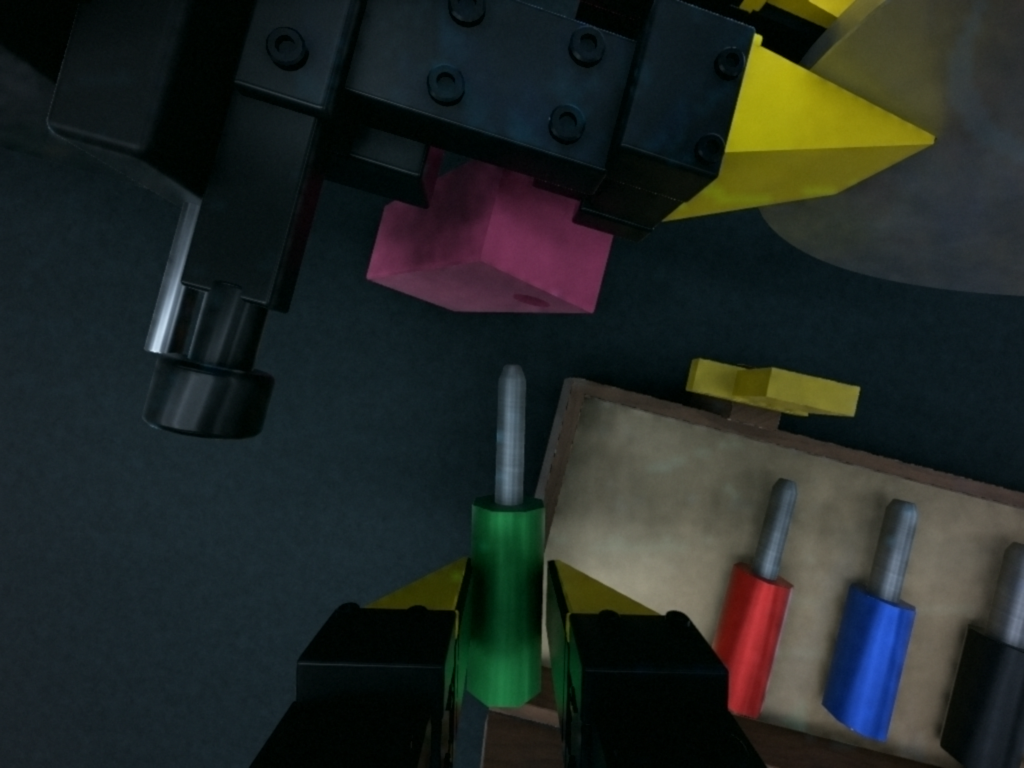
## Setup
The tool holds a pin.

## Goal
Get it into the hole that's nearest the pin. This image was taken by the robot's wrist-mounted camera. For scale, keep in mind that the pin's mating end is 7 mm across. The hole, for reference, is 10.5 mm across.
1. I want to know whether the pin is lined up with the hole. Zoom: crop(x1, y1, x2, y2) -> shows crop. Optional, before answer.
crop(360, 270, 630, 540)
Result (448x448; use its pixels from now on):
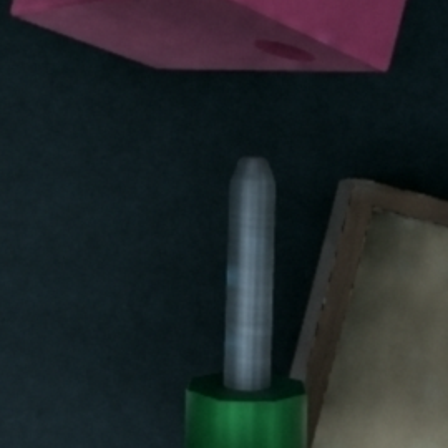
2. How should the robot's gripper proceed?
Tilt the pin's rear end 12.8° to the left, pivoting on its leading end. Shift the pin 2.6 mm further from the camera. Then slide it straight in.
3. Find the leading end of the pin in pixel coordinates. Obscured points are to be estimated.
(253, 157)
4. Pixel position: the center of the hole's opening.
(283, 51)
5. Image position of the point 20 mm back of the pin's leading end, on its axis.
(249, 286)
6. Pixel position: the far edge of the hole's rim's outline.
(281, 57)
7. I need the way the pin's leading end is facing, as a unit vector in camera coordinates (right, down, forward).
[0.03, -1.00, 0.03]
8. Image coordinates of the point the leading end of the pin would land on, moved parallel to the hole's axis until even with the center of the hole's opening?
(281, 46)
